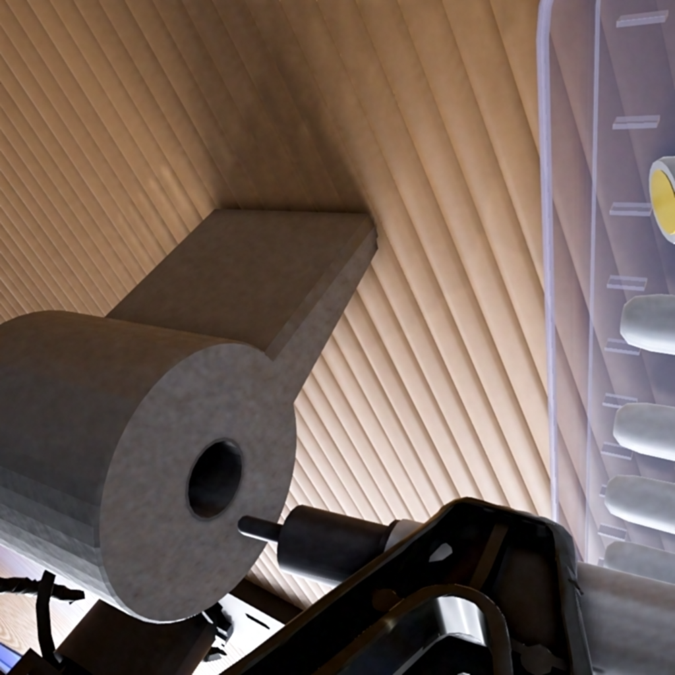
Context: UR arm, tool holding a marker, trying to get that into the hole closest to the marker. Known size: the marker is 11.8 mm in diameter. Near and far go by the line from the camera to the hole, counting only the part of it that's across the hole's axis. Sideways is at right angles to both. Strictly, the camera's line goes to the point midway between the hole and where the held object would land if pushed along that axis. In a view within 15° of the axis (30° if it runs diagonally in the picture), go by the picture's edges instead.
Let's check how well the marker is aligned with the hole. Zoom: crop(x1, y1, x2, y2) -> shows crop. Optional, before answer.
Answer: crop(50, 300, 400, 650)
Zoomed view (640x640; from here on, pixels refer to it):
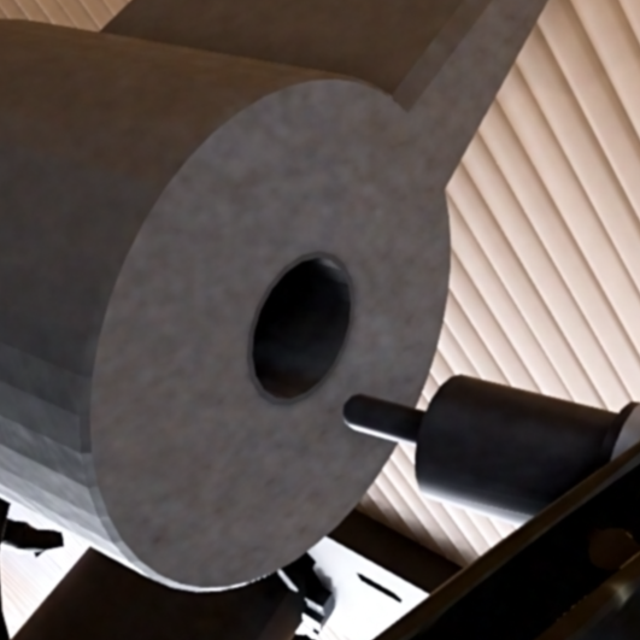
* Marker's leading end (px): [345, 407]
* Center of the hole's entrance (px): [304, 328]
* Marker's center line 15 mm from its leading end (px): [512, 453]
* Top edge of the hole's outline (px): [330, 260]
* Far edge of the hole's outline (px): [343, 343]
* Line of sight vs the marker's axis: 57 degrees
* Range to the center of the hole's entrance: 10.4 cm
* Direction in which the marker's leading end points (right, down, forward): [-0.89, -0.09, 0.46]
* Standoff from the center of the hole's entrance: 10 mm
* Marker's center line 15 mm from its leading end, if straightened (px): [504, 466]
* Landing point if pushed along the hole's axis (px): [253, 373]
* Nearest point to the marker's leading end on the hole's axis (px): [394, 358]
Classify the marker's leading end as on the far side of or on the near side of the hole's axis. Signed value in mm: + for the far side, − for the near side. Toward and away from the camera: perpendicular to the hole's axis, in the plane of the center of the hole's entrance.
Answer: -4
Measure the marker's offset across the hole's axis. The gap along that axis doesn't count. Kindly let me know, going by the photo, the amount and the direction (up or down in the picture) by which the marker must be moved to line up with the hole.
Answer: Up, 5 mm
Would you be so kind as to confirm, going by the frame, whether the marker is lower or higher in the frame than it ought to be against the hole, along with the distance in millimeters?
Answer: Lower, 5 mm
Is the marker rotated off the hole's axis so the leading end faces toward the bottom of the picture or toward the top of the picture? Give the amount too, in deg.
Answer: Down, 4 degrees
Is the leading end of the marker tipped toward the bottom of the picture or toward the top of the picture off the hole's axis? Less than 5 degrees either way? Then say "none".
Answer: none
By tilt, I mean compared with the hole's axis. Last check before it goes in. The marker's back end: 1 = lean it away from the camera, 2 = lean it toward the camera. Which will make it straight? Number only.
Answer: 2
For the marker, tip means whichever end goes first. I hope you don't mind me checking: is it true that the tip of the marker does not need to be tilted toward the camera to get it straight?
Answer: Yes
